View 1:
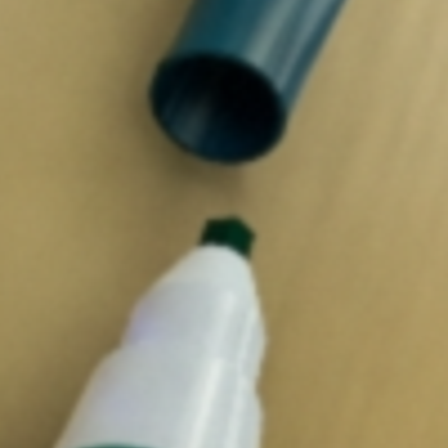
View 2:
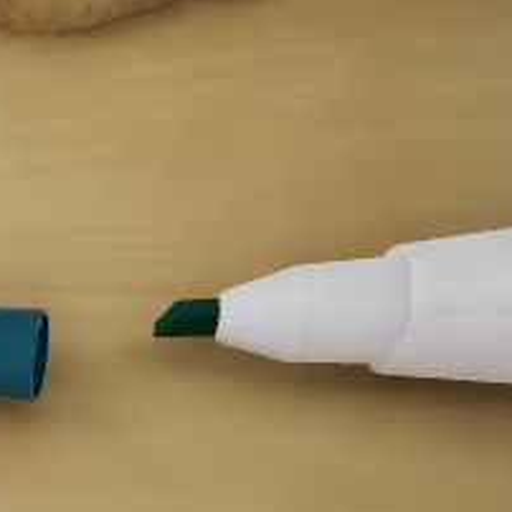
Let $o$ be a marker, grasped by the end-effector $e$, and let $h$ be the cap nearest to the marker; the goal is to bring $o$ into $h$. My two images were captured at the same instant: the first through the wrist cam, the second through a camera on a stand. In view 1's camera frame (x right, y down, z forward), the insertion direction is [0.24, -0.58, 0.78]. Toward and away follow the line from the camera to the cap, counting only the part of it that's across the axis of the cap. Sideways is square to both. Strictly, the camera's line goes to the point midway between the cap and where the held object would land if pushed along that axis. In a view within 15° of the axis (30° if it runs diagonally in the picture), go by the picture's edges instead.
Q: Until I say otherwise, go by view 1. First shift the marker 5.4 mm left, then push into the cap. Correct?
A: No. Swing the marker's rear end 4 degrees left, pivoting on its leading end. Then make that move, and slide it straight in.
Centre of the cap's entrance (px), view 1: (217, 107)
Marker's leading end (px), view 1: (226, 222)
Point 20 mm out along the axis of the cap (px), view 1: (158, 234)
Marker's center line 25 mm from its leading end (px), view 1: (167, 411)
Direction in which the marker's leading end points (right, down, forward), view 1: [0.17, -0.60, 0.78]
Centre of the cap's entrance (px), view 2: (40, 356)
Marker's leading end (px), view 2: (154, 323)
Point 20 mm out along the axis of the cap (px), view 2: (191, 364)
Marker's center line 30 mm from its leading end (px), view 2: (442, 313)
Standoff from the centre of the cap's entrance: 14.7 mm
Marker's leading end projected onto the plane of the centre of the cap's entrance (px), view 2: (45, 320)
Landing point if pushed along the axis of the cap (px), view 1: (266, 129)
